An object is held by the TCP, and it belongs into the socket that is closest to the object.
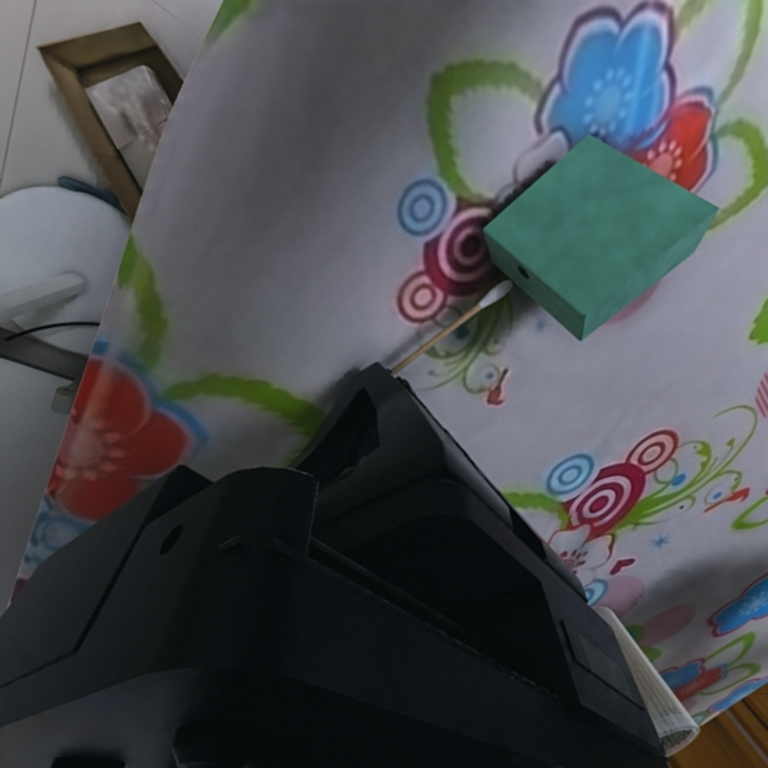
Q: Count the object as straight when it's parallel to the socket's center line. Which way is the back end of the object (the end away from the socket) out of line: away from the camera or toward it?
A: Away from the camera

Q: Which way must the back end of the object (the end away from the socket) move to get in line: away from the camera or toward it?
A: Toward it

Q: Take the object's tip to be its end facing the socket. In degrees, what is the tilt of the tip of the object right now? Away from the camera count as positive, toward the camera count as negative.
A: -4.2°

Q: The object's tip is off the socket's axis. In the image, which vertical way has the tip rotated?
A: Down

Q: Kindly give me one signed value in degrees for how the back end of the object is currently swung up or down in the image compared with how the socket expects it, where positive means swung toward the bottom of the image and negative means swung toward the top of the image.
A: -3.5°

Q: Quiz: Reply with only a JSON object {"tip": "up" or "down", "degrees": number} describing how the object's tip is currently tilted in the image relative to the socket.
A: {"tip": "down", "degrees": 3.5}

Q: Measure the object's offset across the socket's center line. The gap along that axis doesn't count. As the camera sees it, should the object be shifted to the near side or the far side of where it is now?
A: the near side
